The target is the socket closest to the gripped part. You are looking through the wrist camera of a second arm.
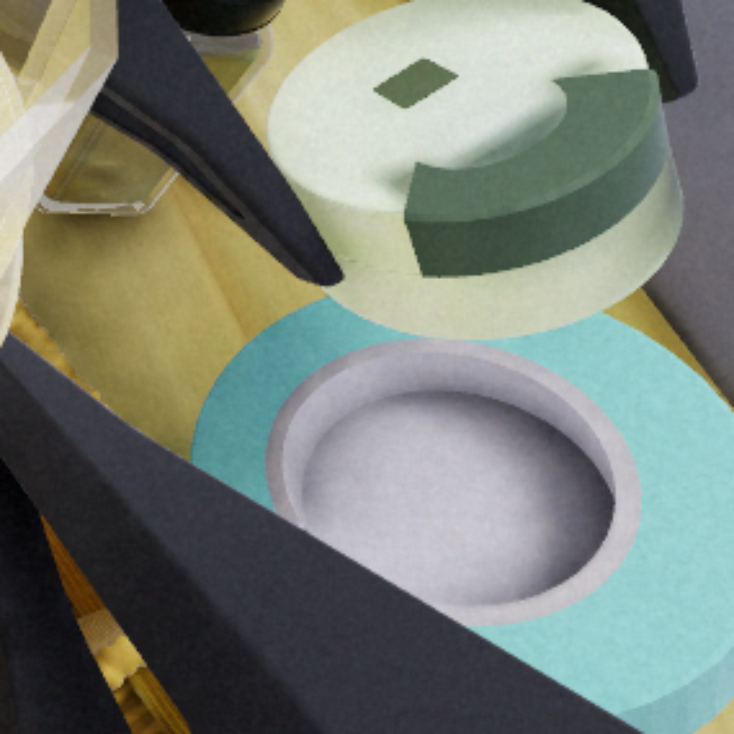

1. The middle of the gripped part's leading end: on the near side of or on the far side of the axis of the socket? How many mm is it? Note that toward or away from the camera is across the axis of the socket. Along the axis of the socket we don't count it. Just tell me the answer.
Far side, 18.7 mm
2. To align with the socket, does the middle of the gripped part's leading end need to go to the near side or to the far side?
Near side
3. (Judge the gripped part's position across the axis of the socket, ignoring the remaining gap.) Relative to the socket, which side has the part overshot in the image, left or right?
Right
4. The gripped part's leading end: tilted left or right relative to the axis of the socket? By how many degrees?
Right, 1.1°
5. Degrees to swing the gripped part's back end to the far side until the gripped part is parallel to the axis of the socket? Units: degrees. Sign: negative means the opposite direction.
-3.4
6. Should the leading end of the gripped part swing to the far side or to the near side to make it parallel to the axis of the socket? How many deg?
Far side, 3.4°
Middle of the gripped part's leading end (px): (468, 213)
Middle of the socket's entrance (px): (432, 469)
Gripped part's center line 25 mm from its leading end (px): (438, 111)
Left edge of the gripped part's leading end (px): (299, 248)
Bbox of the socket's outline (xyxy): [282, 352, 615, 606]
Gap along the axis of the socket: 55.6 mm
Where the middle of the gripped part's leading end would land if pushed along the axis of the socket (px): (507, 373)
